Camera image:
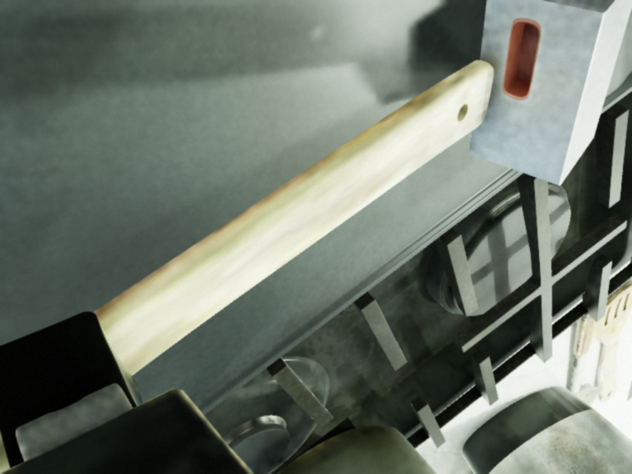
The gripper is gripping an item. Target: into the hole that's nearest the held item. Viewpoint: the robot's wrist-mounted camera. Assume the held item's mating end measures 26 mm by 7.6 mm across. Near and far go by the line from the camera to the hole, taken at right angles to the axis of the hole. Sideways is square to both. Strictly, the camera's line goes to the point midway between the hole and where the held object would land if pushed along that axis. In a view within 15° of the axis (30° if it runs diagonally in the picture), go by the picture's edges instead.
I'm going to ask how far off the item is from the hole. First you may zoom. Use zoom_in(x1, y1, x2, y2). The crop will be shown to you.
zoom_in(242, 0, 632, 390)
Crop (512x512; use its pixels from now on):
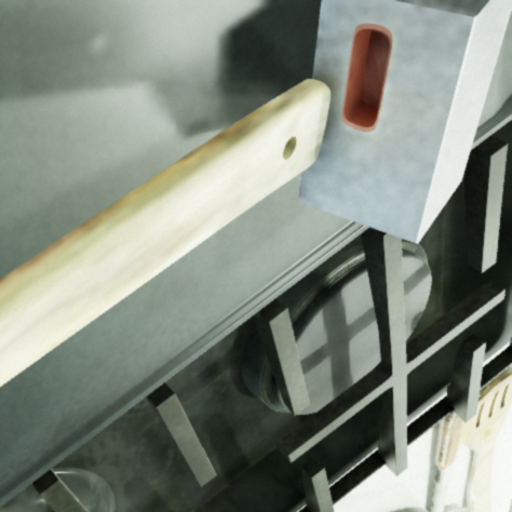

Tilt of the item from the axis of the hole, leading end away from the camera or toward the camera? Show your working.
If it were straight, the item would be seen about 39° from end-on
It's seen about 34° from end-on
Its back end leans 39 - 34 = 5° toward the camera, so its leading end points away from the camera
Answer: Away

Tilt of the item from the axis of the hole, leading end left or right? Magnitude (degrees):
Right, 6°

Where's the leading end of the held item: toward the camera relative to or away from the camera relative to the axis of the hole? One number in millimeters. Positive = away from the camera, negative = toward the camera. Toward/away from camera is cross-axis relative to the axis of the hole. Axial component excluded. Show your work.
Leading end at [316, 118], hole at [366, 79]
Gap along the axis ≈ 2.0 mm
Pushed straight in, it lands at [319, 114]
Its miss has a component of 56.8 px away from the camera
Scale that way ≈ 3.21 px/mm
Offset = 56.8 / 3.21 = 17.7 mm
Answer: 17.7

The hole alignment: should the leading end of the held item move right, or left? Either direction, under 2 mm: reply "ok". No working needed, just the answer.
Right

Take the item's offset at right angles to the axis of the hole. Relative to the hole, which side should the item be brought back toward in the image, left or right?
Right

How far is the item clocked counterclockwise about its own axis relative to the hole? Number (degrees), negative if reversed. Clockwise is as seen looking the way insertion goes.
-1
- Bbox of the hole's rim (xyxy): [344, 28, 389, 127]
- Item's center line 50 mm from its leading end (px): [215, 191]
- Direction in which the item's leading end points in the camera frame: [0.64, -0.49, 0.58]
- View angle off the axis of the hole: 35°
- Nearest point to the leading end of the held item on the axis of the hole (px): [362, 83]
